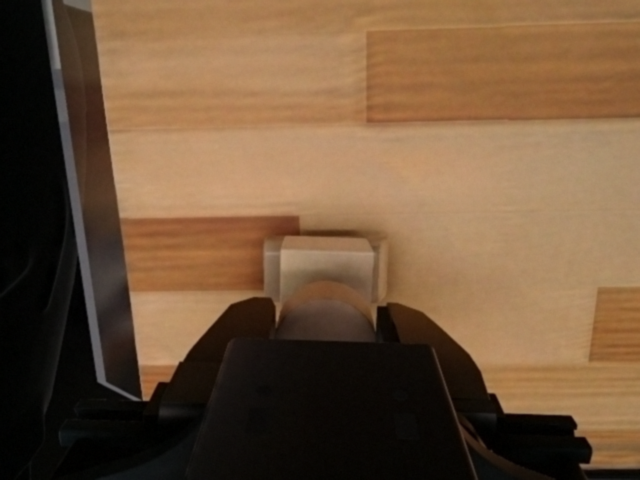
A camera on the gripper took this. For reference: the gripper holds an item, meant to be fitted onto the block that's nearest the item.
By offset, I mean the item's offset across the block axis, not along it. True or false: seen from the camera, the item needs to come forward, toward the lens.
True
